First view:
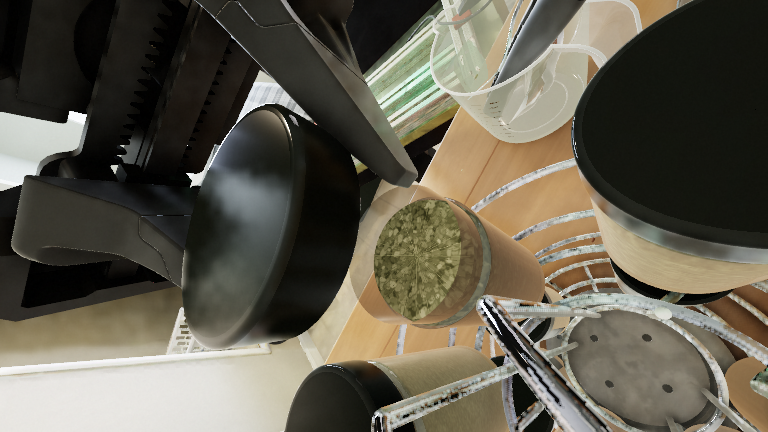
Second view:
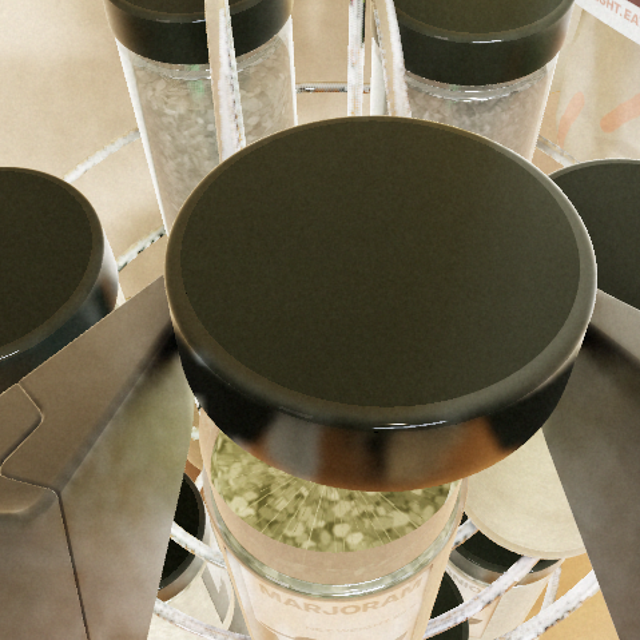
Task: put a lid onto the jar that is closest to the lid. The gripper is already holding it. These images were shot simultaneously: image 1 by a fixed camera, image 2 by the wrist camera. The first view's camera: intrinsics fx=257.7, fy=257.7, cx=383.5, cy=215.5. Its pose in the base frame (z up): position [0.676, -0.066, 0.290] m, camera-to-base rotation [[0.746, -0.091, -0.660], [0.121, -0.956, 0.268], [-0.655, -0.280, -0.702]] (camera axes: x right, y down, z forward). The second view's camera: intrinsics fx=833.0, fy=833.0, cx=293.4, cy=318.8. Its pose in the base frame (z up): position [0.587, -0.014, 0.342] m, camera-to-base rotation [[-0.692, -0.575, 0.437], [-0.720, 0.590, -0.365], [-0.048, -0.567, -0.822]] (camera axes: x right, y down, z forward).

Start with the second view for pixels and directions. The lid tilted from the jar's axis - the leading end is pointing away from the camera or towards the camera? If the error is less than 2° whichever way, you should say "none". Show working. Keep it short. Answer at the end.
Leading end at [372, 318]
10 mm back along its center line: [376, 257]
If it were straight, that would be at [375, 264]
The difference has a component of 6.6 px away from the camera
At about 7.43 px/mm, that's 6.6 / 7.43 = 0.9 mm
Its rear end leans asin(0.9 / 10) = 5° that way, so its leading end points towards the camera
Final answer: Towards
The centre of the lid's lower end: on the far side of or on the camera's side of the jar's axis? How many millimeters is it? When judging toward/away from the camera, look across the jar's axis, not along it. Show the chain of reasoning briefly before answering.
The second view: leading end at [372, 318], jar at [334, 451]
The first view: leading end at [286, 227], jar at [416, 255]
Let g be the gap along the axis, d the offset away from the second view's camera, and s the offset to the right in the second view
s ≈ 4.8 mm
In the second view it looks 15.1 mm out along the axis: 0.43 g + 0.9 d - 0.04 s = 15.1
In the first view it looks 28.6 mm out along the axis: 0.58 g - 0.68 d + 0.45 s = 28.6
Solving: g = 42.0 mm, d = -3.1 mm
Final answer: 3.1 mm to the camera's side
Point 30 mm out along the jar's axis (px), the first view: [345, 234]
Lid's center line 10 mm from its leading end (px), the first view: [239, 218]
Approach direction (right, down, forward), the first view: [0.65, 0.28, 0.70]
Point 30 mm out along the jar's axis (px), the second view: [332, 350]
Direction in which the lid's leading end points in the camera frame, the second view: [0.03, 0.64, 0.77]
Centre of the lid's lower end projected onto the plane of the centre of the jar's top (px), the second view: [364, 470]
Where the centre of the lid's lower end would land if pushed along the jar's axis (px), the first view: [402, 258]
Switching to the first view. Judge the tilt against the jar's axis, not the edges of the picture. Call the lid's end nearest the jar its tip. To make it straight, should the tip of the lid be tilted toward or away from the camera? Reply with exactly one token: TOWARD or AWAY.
TOWARD
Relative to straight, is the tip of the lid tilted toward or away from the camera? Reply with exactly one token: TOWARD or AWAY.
AWAY
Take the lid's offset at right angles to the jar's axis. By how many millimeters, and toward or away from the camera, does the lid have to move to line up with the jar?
5.2 mm toward the camera.
